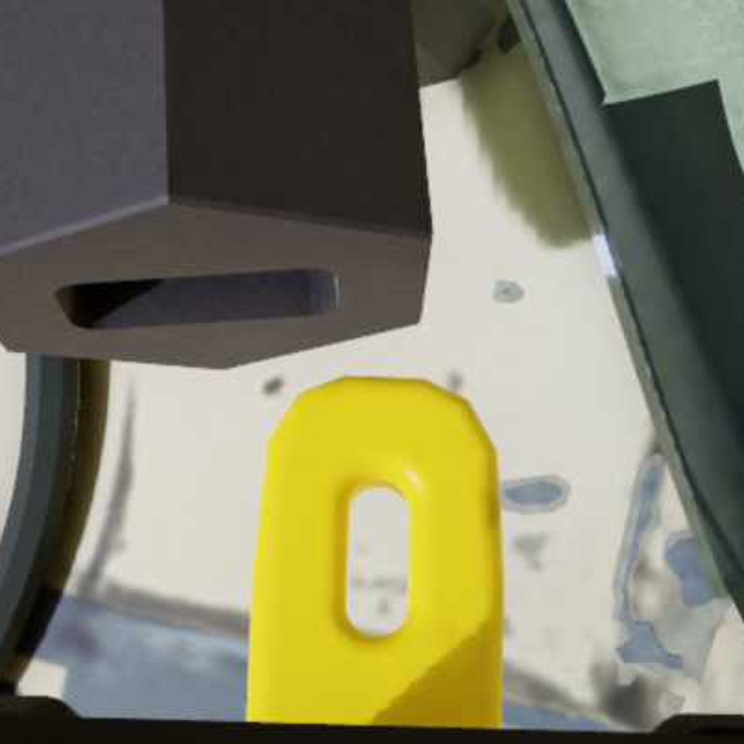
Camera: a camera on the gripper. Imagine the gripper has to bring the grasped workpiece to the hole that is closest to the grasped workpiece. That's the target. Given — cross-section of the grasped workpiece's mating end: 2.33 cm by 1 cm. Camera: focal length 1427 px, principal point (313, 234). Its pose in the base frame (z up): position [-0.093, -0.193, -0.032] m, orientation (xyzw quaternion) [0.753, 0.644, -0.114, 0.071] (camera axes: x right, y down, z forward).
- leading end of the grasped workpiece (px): (384, 384)
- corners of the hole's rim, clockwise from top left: (47, 285), (337, 266), (338, 313), (75, 331)
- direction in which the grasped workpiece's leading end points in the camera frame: [0.05, -0.93, 0.36]
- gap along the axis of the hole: 9.5 mm
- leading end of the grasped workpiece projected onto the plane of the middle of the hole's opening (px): (377, 296)

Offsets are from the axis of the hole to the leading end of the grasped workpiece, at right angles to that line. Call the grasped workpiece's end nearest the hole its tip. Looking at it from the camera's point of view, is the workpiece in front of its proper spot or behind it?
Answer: behind

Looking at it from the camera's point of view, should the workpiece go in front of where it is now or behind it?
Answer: front

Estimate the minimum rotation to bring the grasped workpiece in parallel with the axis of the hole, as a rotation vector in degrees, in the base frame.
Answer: [-2, 2, 6]

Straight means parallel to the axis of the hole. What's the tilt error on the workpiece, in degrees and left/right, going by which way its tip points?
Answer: 6° right

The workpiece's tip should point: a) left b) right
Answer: a

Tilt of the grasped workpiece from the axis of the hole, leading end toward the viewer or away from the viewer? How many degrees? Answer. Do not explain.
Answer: 0 deg

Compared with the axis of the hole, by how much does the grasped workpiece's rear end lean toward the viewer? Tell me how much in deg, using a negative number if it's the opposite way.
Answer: 0

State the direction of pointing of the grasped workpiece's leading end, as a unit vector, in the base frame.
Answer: [-0.94, 0.11, -0.32]

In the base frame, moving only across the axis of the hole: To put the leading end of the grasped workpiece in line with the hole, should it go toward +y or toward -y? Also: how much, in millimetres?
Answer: -y, 16.9 mm

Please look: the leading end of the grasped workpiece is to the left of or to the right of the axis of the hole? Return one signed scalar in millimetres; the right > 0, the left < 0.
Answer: 18.3

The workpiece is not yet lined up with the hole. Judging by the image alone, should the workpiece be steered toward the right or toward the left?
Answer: Toward the left
